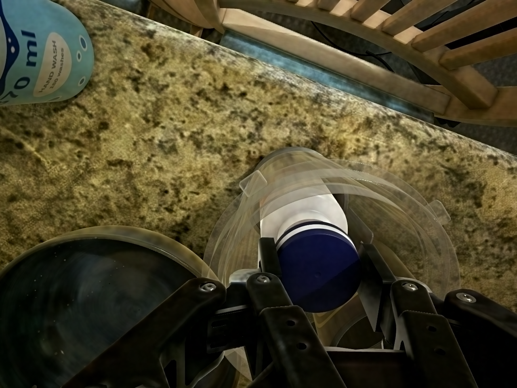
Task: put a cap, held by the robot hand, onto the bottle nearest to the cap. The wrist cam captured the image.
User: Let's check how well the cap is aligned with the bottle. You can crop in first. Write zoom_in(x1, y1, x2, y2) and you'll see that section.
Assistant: zoom_in(240, 200, 380, 340)
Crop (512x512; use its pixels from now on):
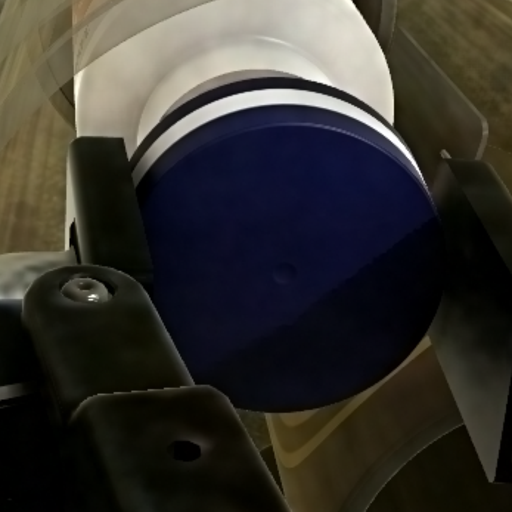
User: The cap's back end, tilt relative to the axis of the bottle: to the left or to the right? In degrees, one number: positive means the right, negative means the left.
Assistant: -0.5
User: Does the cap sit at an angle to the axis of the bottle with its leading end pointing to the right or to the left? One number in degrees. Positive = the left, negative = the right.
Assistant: -0.5
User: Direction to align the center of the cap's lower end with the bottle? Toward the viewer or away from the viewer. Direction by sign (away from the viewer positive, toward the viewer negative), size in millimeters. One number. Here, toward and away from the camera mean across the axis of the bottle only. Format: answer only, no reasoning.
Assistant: 1.7
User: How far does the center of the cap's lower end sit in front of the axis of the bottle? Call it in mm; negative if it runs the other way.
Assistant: 1.7
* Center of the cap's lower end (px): [268, 221]
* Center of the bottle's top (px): [253, 173]
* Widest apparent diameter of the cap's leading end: 314 px
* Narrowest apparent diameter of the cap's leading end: 281 px
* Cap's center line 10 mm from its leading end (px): [280, 259]
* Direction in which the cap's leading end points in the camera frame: [0.00, -0.29, 0.96]
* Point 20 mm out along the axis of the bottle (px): [274, 240]
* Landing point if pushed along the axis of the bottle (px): [249, 163]
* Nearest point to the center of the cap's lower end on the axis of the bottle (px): [272, 232]
